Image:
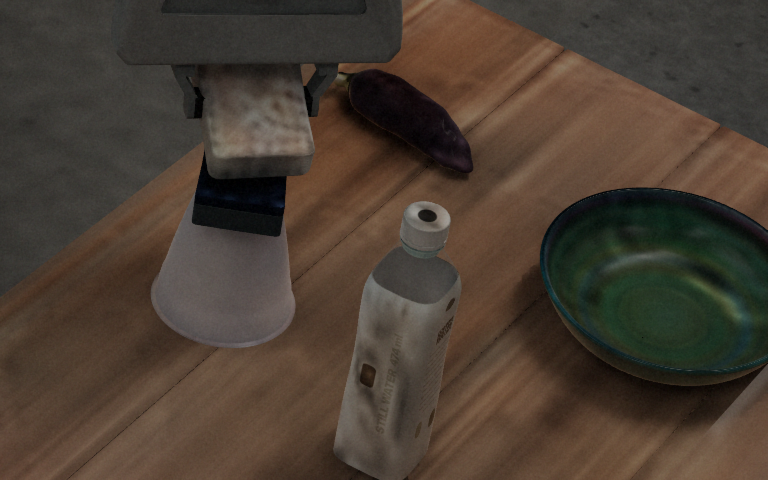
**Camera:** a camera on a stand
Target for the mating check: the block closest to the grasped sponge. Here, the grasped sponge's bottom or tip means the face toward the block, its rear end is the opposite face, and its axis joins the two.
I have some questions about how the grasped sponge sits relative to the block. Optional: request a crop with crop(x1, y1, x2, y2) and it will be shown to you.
crop(160, 0, 430, 270)
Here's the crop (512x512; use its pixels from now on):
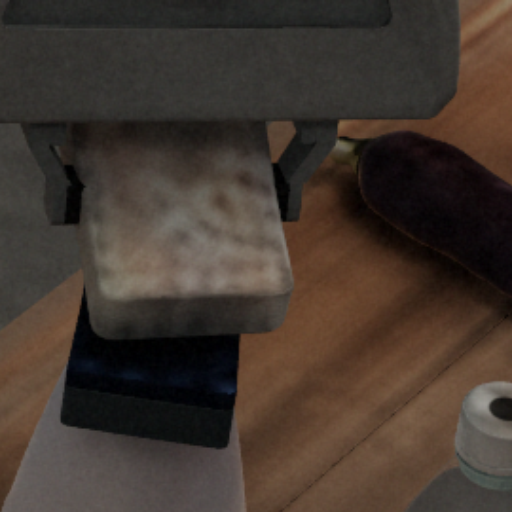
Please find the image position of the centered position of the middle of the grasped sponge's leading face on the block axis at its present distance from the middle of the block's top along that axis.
(168, 243)
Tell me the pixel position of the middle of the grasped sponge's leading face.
(169, 214)
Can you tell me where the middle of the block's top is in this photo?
(164, 277)
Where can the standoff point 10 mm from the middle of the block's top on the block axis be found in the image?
(167, 256)
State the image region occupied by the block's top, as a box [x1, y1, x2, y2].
[66, 165, 257, 394]
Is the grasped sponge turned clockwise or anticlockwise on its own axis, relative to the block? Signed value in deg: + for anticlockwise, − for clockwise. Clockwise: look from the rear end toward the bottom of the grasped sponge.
14
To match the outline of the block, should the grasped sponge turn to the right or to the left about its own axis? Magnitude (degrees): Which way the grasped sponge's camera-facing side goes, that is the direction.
14° left
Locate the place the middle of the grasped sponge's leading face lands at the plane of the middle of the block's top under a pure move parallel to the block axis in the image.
(164, 247)
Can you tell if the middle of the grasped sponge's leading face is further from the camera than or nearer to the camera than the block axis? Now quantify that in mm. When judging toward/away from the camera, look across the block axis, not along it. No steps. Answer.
18.0 mm further
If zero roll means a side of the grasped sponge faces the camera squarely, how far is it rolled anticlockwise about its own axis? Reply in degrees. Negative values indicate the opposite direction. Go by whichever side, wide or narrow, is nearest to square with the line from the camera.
18
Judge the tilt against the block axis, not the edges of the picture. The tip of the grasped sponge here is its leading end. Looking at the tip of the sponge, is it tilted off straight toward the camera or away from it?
Away
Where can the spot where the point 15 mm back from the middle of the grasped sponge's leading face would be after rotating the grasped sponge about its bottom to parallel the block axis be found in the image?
(173, 182)
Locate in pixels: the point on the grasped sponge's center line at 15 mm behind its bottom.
(174, 189)
